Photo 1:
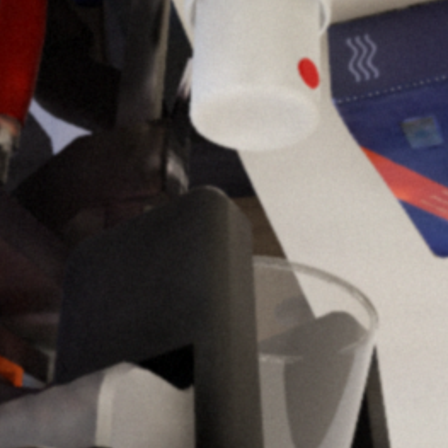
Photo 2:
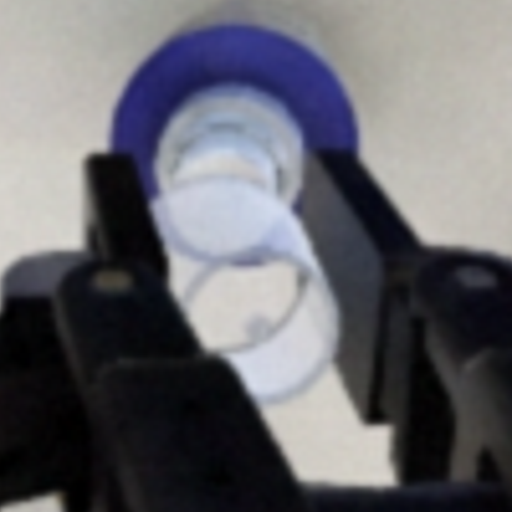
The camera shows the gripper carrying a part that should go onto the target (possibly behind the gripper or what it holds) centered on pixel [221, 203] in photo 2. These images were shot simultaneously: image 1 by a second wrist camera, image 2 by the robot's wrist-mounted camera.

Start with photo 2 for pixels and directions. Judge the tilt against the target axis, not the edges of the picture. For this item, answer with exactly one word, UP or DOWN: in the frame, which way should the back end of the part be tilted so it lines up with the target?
DOWN
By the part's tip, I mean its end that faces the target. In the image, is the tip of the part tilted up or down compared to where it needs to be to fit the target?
down
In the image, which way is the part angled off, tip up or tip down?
Tip down
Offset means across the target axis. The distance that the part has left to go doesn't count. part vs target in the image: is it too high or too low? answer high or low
low
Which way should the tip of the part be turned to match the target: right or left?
Right
